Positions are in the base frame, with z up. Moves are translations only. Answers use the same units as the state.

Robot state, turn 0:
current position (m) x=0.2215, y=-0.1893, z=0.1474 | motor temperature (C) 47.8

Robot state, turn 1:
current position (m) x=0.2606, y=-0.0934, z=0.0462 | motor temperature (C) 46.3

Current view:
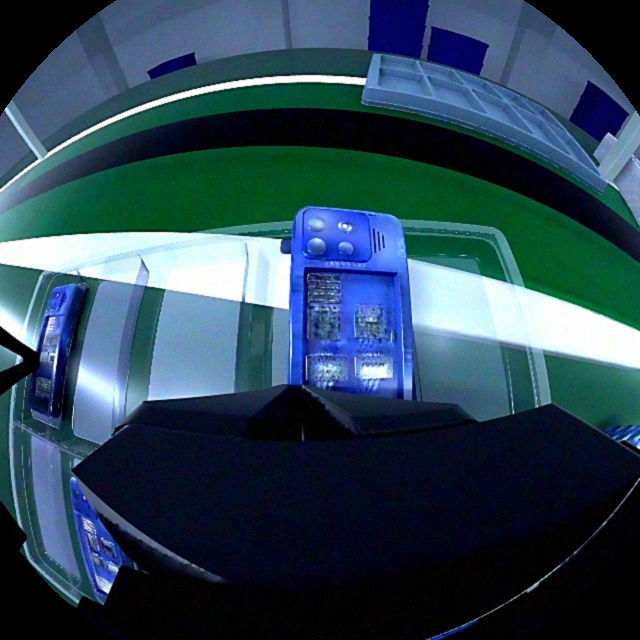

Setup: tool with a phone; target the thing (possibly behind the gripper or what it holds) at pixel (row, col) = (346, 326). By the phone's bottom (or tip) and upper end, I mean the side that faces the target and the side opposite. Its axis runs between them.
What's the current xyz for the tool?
x=0.2606, y=-0.0934, z=0.0462
